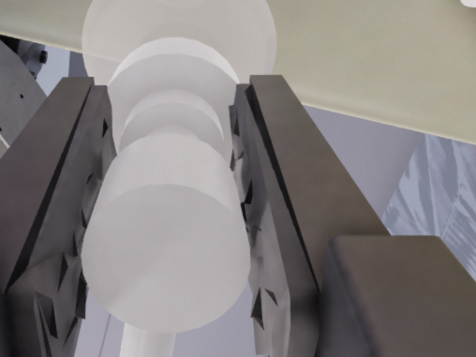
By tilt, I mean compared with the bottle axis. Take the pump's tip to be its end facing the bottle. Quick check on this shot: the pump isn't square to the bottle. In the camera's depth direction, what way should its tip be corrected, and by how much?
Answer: Toward the camera, 7°
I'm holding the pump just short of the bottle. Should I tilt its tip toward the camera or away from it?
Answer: Toward the camera.
